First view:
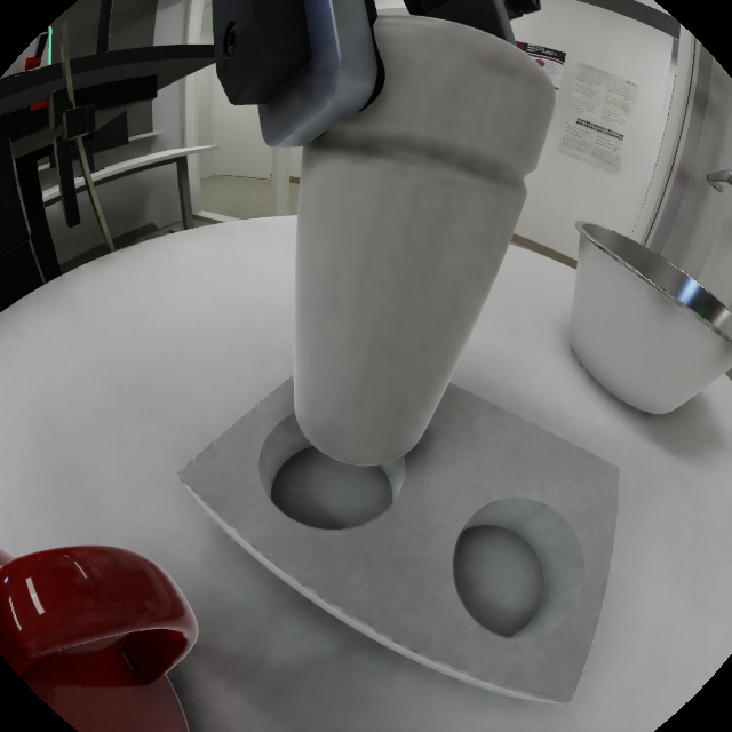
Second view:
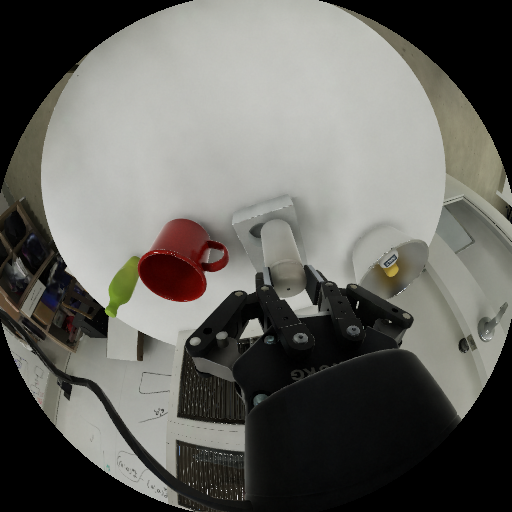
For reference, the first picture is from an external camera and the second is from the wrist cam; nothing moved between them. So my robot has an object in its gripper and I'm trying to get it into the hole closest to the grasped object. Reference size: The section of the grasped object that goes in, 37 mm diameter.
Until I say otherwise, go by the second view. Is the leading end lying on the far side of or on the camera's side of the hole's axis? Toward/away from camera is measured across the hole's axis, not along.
Camera's side
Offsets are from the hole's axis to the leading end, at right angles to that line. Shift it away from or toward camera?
Away
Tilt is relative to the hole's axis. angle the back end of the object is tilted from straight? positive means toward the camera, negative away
-4°
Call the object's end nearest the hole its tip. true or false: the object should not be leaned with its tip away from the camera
false
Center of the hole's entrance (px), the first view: [332, 460]
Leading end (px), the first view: [360, 411]
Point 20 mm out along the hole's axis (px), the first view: [333, 410]
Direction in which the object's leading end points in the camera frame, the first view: [-0.15, 0.71, 0.69]
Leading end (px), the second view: [275, 230]
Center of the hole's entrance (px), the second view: [263, 235]
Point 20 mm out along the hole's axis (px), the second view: [264, 245]
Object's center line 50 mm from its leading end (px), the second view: [282, 260]
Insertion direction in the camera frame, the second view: [-0.04, -0.66, 0.75]
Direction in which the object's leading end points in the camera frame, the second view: [-0.06, -0.71, 0.70]
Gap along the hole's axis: 2 mm
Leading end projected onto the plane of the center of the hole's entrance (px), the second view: [275, 230]
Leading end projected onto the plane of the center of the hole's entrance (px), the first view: [360, 414]
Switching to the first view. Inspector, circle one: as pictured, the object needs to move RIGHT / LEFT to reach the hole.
Left
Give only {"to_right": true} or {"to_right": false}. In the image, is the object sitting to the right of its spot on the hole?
{"to_right": true}
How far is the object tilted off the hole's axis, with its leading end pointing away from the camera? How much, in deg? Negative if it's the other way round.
2
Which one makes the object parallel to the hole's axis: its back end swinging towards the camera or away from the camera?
Away
